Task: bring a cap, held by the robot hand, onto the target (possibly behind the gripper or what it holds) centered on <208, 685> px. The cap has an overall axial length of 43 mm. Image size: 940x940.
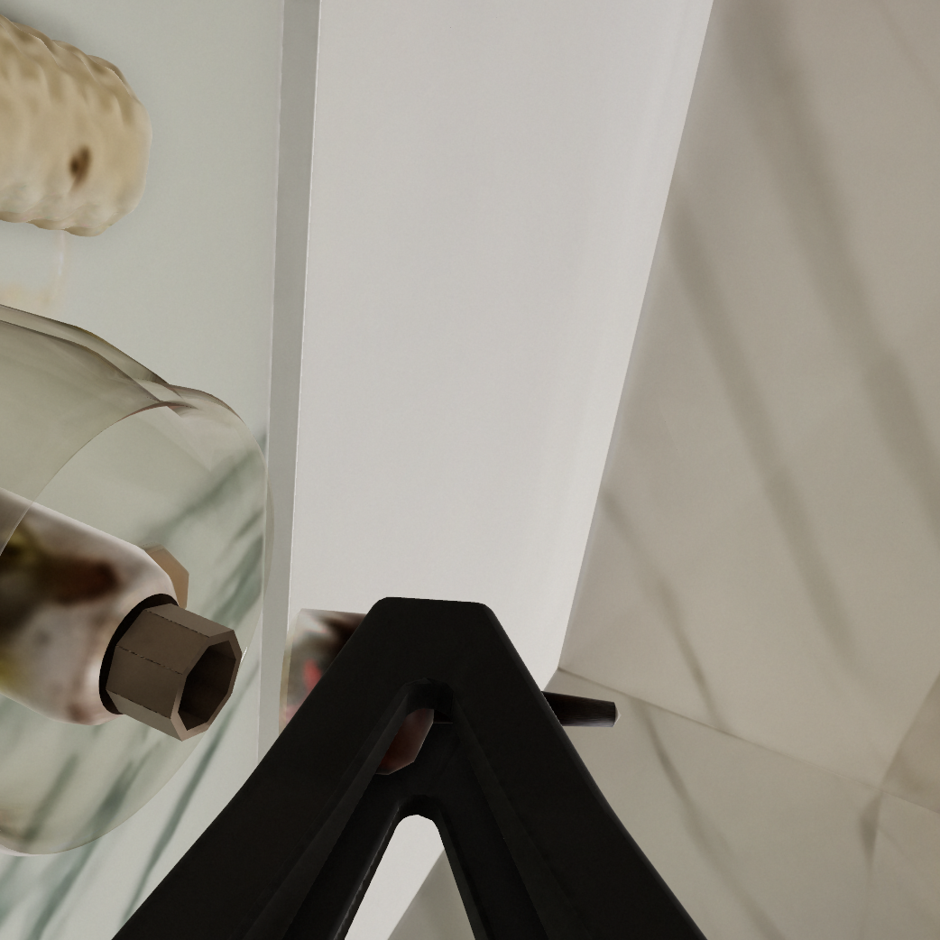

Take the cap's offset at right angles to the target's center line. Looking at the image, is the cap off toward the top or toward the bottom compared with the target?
It's off toward the top of the image.
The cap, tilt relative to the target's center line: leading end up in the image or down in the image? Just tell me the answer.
Down
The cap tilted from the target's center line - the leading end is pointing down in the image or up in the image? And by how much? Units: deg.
Down, 18 degrees
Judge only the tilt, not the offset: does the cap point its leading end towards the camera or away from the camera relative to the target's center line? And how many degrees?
Towards, 15 degrees
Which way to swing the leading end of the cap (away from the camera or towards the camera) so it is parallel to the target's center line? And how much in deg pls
Away, 15 degrees
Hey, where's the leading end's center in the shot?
(287, 685)
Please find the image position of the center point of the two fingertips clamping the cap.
(428, 657)
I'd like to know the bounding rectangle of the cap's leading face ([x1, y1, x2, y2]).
[274, 607, 298, 765]
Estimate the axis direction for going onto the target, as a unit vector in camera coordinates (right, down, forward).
[-0.89, -0.33, 0.31]
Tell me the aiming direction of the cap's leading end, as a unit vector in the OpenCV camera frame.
[-1.00, -0.09, 0.01]
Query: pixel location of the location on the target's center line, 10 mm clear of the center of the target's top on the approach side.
(272, 713)
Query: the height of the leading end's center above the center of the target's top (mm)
10.1 mm
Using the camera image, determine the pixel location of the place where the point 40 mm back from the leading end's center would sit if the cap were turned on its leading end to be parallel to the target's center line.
(577, 811)
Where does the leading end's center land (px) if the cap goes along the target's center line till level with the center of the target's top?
(222, 657)
